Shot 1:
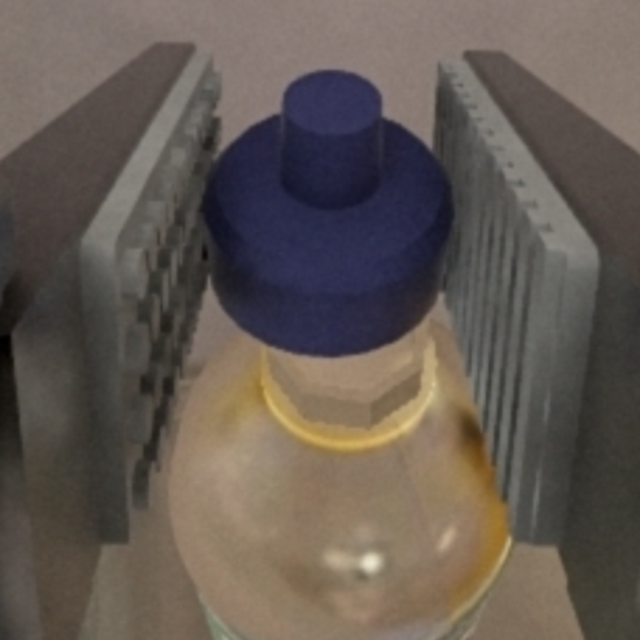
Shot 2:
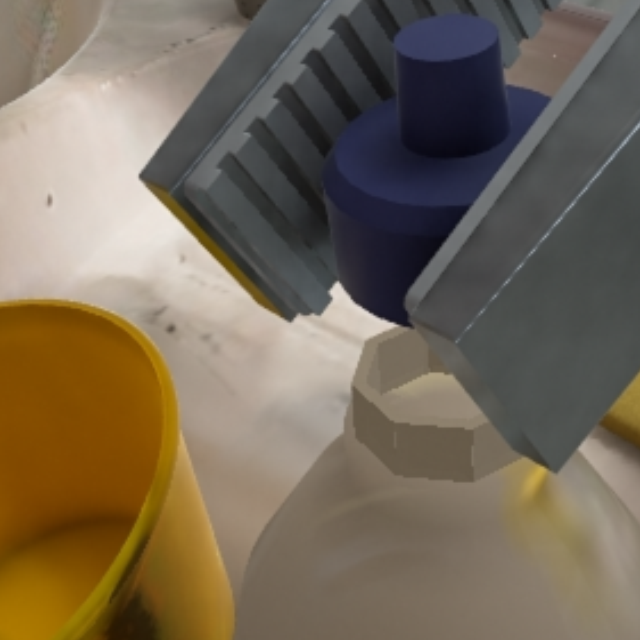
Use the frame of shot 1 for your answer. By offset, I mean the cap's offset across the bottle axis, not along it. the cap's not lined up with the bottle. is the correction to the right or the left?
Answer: to the right
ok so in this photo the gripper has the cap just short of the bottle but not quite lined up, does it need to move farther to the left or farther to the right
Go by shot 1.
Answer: farther to the right
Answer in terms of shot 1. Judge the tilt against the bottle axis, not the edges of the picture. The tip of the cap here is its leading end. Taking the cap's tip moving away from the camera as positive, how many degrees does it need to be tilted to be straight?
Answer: 4°
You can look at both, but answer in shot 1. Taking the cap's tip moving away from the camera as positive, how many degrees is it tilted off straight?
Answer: -4°
